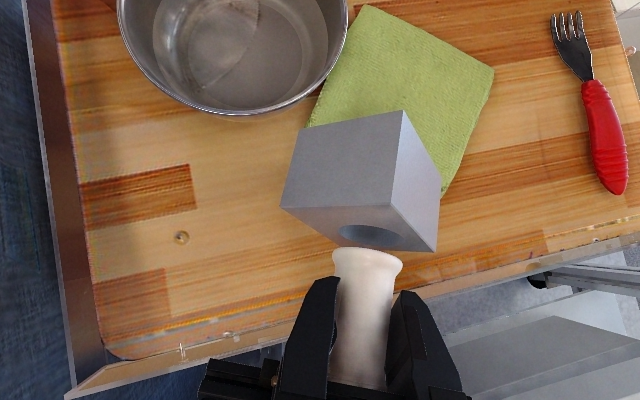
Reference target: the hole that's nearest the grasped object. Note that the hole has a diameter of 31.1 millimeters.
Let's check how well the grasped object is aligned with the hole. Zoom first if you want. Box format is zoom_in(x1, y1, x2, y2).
zoom_in(250, 140, 490, 380)
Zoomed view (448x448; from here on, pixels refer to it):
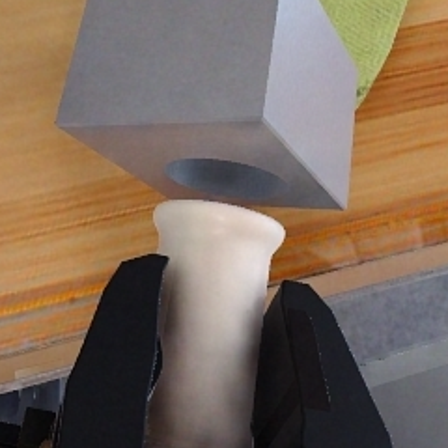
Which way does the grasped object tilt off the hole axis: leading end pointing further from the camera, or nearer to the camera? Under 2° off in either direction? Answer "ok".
ok
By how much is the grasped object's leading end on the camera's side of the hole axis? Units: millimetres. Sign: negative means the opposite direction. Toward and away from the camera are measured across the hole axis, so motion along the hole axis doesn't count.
7.9
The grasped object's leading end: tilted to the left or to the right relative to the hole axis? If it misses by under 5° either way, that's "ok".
ok
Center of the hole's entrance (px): (225, 180)
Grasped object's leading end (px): (218, 218)
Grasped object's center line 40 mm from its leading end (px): (190, 402)
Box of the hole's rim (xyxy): [164, 158, 288, 199]
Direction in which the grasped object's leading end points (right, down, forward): [0.20, -0.91, 0.36]
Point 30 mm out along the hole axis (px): (206, 302)
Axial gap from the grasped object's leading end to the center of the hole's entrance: 11.6 mm
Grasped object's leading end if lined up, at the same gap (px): (218, 225)
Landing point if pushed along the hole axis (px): (226, 170)
